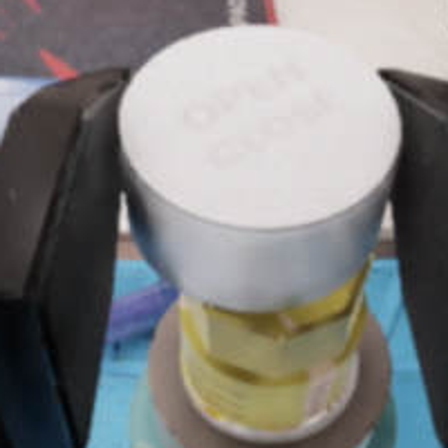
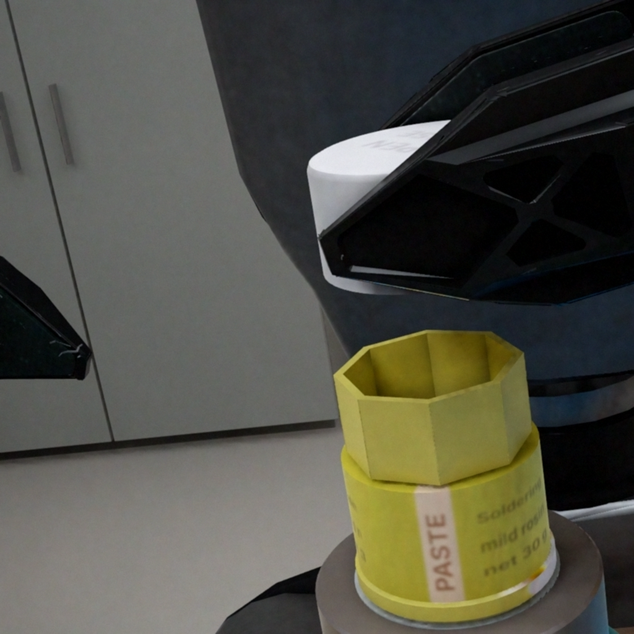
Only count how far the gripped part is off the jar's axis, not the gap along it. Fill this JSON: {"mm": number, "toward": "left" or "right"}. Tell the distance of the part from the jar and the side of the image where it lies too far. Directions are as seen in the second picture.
{"mm": 4, "toward": "right"}
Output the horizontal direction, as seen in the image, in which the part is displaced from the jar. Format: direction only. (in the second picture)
right
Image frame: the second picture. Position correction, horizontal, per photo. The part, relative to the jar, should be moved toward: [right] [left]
Left
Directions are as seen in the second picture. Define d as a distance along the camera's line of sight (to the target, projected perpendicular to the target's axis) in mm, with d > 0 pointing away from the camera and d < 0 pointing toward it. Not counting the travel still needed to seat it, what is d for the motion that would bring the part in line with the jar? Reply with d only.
4
